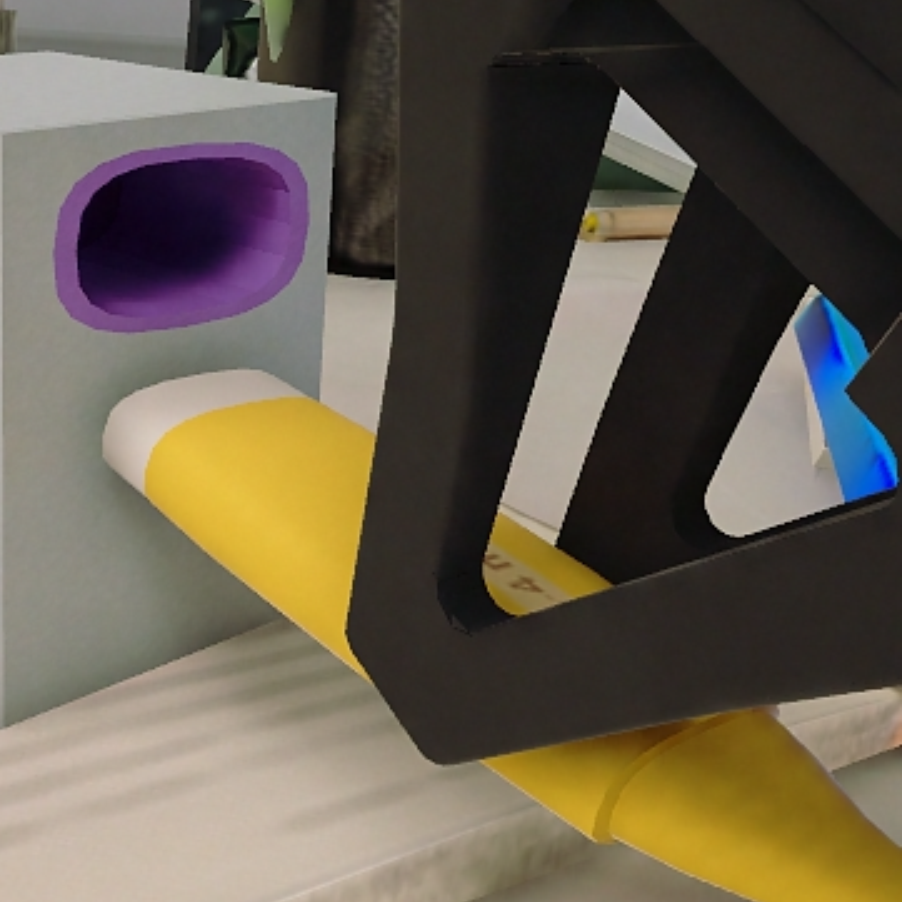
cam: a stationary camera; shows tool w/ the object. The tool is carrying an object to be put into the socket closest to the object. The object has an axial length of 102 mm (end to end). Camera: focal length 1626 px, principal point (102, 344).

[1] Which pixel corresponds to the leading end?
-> (185, 414)

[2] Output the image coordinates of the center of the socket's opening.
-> (189, 236)

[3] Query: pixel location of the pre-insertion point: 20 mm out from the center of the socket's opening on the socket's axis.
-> (323, 270)

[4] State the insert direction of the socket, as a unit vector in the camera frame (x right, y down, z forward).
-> [-0.65, -0.22, 0.73]

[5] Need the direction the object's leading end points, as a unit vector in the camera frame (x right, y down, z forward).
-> [-0.58, -0.40, 0.71]

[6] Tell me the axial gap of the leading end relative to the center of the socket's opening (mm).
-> 1 mm

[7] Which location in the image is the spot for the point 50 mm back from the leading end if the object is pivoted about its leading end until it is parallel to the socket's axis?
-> (560, 552)

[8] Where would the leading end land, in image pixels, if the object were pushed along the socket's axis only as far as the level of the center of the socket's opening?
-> (177, 411)

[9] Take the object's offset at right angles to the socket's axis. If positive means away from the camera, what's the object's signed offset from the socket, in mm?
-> +6 mm

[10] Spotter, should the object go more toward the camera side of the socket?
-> Yes

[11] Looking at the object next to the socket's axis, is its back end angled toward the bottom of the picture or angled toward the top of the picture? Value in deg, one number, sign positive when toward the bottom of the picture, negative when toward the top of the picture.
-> 11

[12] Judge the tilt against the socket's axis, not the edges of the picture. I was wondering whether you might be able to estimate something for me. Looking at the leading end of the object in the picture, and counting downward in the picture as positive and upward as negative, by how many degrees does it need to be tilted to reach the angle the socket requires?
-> +11°
